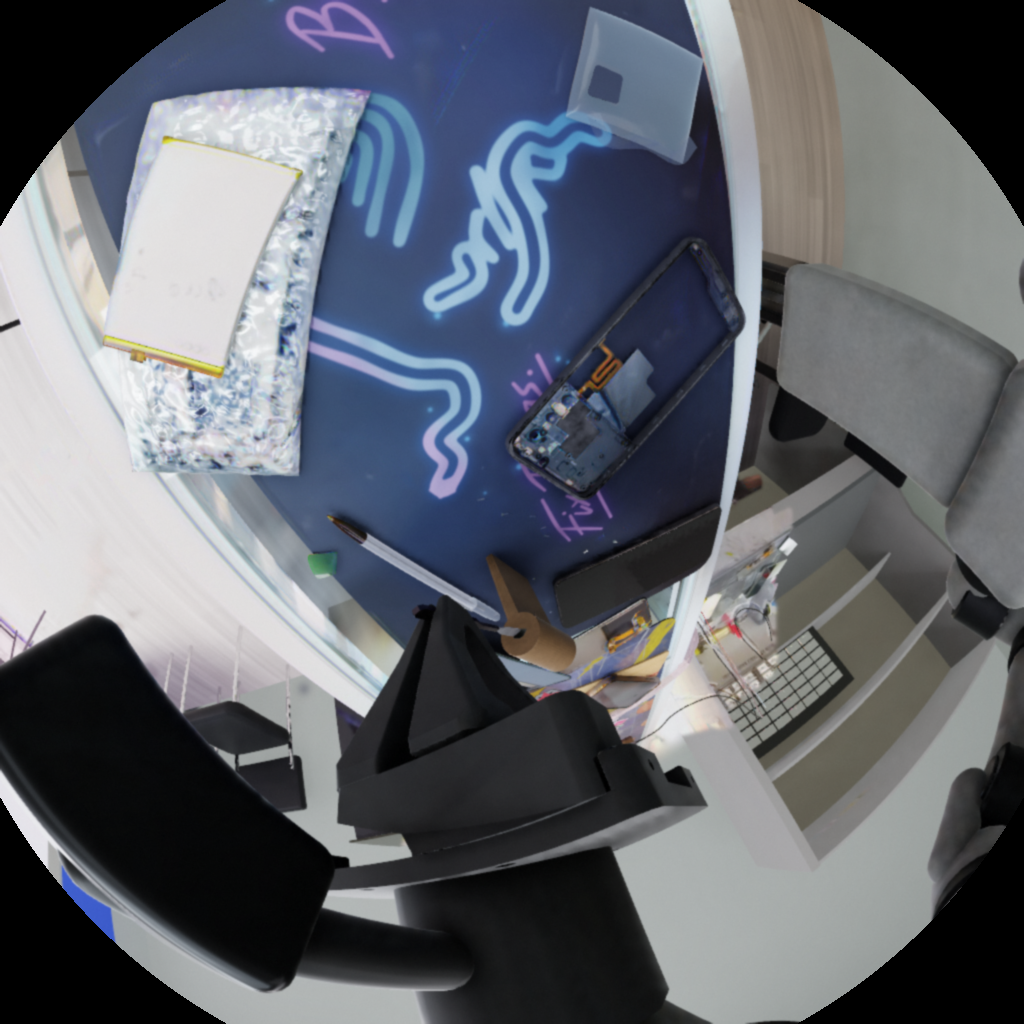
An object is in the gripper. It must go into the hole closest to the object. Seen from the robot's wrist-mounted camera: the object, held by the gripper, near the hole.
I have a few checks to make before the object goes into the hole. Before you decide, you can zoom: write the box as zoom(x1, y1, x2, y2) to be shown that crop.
zoom(460, 580, 560, 680)
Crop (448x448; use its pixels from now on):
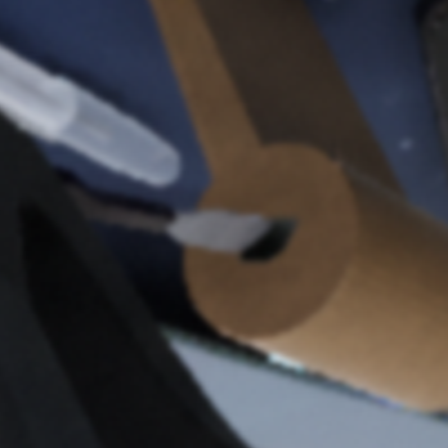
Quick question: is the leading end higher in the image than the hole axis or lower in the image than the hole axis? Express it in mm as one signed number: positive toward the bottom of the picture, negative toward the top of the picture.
0
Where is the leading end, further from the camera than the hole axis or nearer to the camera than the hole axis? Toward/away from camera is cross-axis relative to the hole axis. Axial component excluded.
Nearer
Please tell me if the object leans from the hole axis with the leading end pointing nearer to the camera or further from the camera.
Further
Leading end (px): x=257, y=237
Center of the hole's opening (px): x=268, y=239
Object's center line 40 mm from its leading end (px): x=101, y=205
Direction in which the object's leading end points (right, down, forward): [0.40, 0.35, 0.85]
